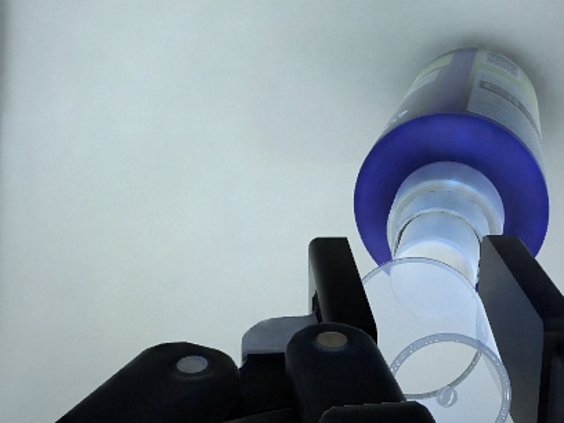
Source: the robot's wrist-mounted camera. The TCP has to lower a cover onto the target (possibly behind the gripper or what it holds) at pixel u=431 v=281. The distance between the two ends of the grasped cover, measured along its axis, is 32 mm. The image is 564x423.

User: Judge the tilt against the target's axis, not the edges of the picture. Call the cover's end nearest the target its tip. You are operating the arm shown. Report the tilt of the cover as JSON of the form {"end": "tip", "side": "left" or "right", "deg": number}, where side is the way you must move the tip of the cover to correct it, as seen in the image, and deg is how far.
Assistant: {"end": "tip", "side": "right", "deg": 13}
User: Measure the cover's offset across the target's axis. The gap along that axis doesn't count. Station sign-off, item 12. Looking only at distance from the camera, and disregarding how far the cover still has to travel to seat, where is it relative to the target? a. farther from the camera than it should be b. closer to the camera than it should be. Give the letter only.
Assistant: b
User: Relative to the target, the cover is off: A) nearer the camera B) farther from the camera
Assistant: A
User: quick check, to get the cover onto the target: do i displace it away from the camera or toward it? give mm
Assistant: away from the camera, 2.0 mm
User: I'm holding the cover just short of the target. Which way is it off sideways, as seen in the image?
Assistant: Left.
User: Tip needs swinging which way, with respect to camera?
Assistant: Toward the camera.
